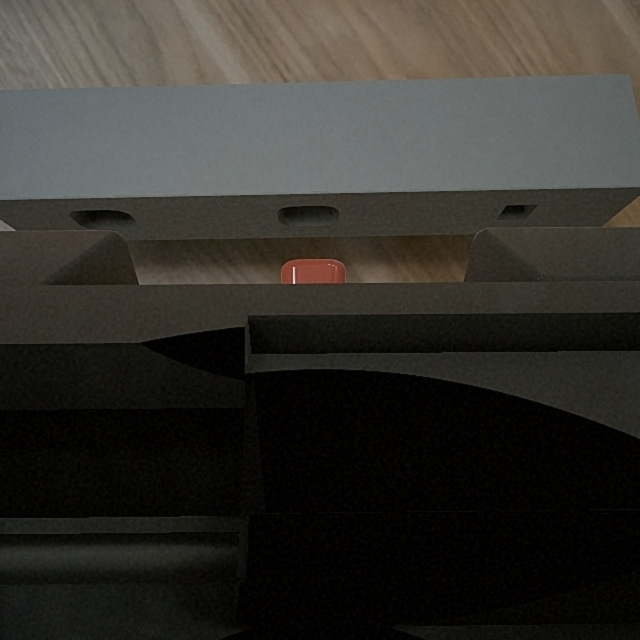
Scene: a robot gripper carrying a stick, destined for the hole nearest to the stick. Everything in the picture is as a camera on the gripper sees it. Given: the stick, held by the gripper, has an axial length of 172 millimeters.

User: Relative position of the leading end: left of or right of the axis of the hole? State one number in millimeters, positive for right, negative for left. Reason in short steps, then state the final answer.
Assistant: Leading end at [313, 262], hole at [308, 216]
Gap along the axis ≈ 21.8 mm
Pushed straight in, it lands at [313, 200]
Its miss has a component of 4.9 px right
Scale that way ≈ 2.94 px/mm
Offset = 4.9 / 2.94 = 1.7 mm
Answer: 1.7
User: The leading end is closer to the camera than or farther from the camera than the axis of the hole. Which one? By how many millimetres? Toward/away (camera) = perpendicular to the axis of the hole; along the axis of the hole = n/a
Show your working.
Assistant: Leading end at [313, 262], hole at [308, 216]
Gap along the axis ≈ 21.8 mm
Pushed straight in, it lands at [313, 200]
Its miss has a component of 16.1 px closer to the camera
Scale that way ≈ 1.44 px/mm
Offset = 16.1 / 1.44 = 11.2 mm
Answer: closer, 11.2 mm
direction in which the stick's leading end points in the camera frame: [-0.01, -0.96, 0.26]
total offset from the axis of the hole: 11.3 mm
